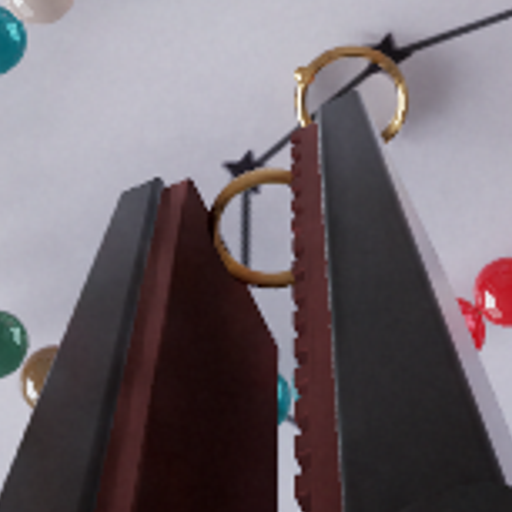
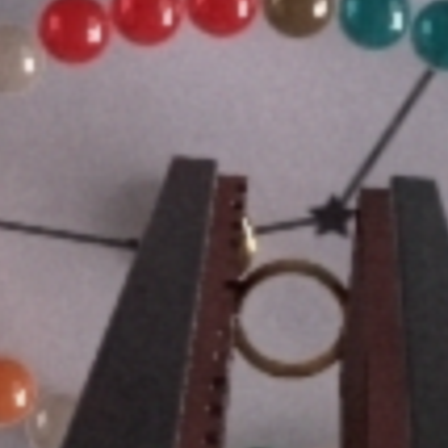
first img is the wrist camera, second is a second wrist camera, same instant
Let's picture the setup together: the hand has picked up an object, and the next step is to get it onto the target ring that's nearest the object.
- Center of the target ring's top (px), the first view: x=348, y=102
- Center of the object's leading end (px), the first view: x=273, y=220
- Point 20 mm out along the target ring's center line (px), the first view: x=358, y=169
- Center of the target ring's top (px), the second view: x=199, y=249
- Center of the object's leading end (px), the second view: x=287, y=314
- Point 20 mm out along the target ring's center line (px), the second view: x=184, y=339
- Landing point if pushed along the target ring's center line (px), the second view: x=292, y=238
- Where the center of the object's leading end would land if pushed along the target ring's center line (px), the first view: x=274, y=157
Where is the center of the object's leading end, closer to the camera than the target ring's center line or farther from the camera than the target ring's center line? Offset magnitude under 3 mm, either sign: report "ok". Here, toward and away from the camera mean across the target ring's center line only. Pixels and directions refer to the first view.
Farther
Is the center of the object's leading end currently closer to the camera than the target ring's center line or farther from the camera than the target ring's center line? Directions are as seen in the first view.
Farther
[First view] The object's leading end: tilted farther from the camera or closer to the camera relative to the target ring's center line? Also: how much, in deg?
Closer, 3°
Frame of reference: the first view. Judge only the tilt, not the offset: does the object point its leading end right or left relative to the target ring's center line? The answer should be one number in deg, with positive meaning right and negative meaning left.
-1
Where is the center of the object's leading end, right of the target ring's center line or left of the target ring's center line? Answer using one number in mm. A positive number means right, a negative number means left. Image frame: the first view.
-8.5
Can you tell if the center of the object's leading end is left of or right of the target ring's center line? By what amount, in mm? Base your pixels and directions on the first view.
Left, 8.5 mm
